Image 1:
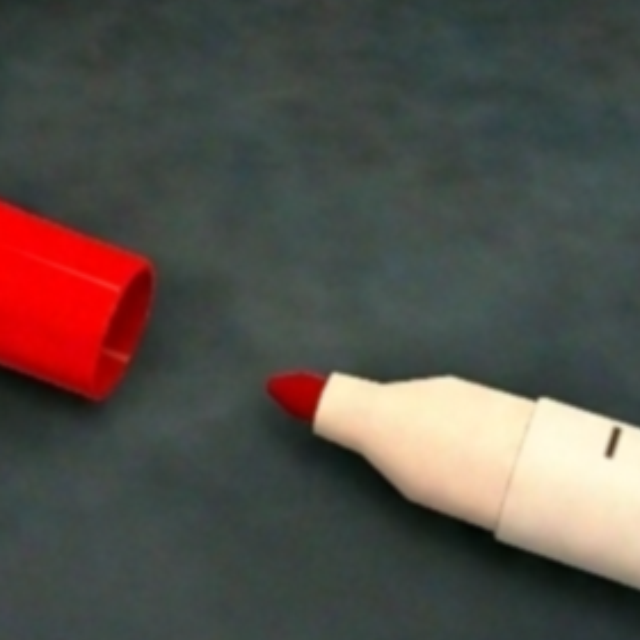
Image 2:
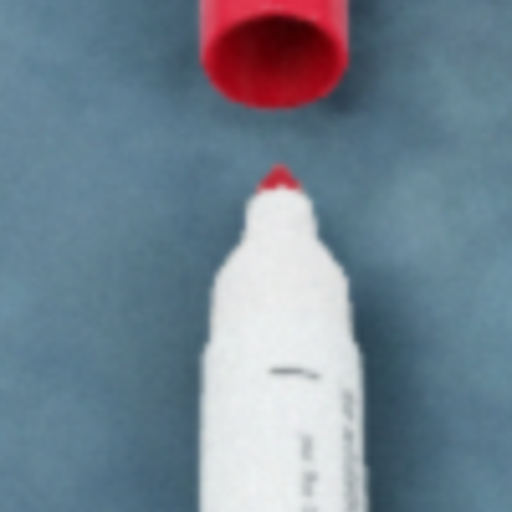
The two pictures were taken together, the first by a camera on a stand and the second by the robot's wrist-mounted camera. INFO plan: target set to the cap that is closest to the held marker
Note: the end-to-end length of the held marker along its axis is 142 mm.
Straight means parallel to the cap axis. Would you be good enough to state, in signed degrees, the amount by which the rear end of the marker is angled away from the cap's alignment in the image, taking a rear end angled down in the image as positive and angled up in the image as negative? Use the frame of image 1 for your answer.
-2°
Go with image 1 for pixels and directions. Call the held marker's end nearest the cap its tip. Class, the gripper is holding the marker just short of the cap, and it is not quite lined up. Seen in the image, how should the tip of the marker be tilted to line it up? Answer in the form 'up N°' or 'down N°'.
up 2°
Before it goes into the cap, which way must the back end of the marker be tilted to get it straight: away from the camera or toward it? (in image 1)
The back end must be tilted 4° away from the camera.
